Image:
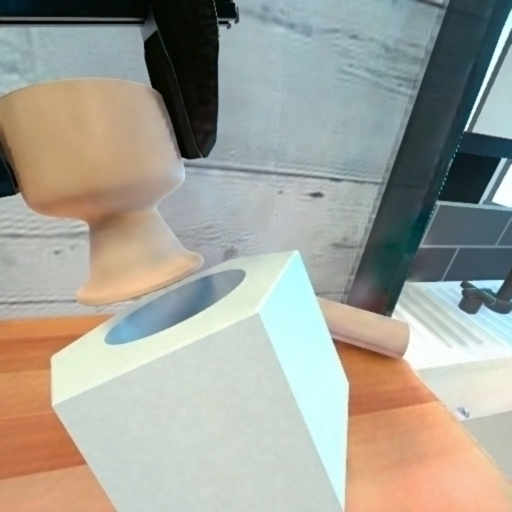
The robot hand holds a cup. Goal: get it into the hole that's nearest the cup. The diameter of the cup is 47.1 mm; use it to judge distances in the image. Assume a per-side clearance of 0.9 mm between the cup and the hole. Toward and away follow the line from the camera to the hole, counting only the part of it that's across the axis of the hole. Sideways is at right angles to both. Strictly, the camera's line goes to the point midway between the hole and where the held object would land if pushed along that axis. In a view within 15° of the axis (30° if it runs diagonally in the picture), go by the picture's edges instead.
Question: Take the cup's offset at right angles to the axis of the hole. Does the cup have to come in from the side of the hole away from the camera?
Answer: Yes

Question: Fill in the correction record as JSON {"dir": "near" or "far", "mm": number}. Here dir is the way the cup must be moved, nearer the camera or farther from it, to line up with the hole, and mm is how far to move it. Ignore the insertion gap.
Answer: {"dir": "near", "mm": 9.4}

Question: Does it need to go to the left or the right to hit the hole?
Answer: right

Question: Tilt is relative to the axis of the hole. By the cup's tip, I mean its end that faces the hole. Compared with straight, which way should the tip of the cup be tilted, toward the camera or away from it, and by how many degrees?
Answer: Toward the camera, 7°

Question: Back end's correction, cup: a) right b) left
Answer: b

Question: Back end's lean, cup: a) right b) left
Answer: a

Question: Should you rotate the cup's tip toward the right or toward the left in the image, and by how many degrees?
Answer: Toward the right, 7°
